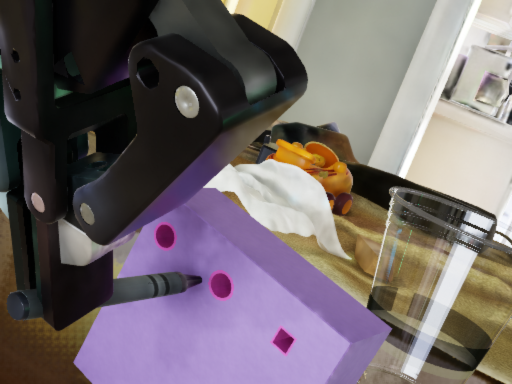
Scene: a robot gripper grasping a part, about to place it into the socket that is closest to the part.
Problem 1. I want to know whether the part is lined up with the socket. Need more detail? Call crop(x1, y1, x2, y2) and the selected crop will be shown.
crop(150, 210, 260, 320)
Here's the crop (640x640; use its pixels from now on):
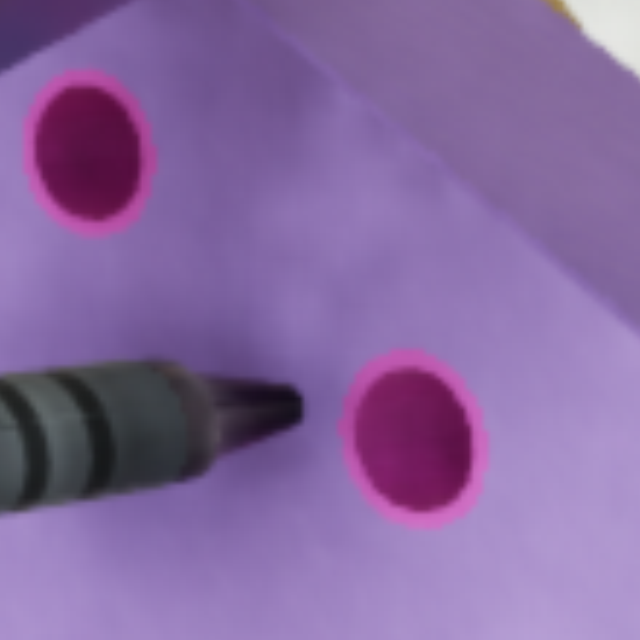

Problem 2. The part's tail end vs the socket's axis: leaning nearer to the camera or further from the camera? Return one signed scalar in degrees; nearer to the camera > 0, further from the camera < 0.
-1

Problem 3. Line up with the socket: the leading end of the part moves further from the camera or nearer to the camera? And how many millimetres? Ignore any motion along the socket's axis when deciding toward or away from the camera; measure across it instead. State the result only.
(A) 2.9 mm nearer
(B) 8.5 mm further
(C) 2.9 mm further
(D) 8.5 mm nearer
D

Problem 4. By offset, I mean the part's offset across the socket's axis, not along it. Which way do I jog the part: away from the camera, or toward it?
toward

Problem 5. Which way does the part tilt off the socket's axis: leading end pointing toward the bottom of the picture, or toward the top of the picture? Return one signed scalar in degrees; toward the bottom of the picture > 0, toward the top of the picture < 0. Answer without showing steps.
-1

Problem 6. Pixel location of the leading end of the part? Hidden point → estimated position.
(292, 404)

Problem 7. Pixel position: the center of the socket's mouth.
(413, 441)

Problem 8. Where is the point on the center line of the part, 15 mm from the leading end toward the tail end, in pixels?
(136, 429)

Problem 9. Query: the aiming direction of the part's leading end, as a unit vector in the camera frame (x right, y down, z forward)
[0.55, 0.00, 0.83]

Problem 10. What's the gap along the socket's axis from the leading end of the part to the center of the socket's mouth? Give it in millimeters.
0.2 mm

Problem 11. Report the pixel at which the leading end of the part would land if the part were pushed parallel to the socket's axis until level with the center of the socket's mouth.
(294, 404)

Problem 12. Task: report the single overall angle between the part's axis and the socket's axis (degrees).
1
